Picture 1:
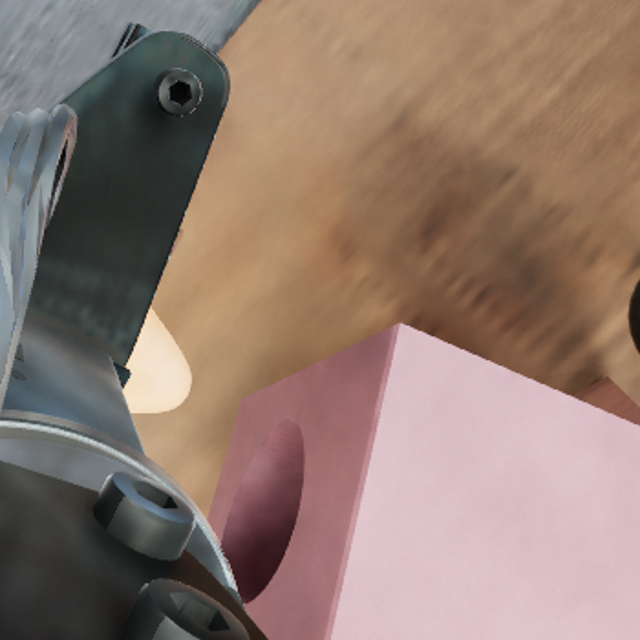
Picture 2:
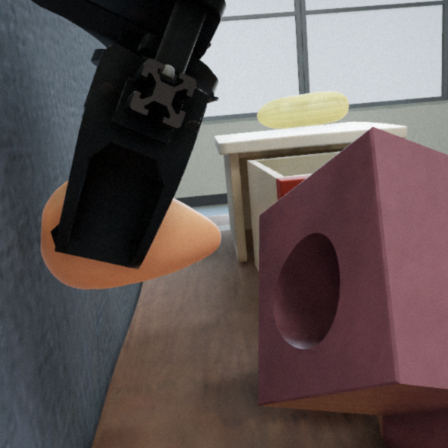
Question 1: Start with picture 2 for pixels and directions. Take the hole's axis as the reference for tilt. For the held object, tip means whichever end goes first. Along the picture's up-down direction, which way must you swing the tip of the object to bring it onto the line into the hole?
Downward
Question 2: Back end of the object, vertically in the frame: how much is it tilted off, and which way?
10°, down
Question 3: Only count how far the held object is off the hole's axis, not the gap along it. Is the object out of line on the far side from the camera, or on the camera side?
On the far side from the camera, 16 mm.
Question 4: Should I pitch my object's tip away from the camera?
Yes.
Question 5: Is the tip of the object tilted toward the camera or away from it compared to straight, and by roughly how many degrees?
Toward the camera, 5°
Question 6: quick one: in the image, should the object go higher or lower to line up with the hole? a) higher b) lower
b
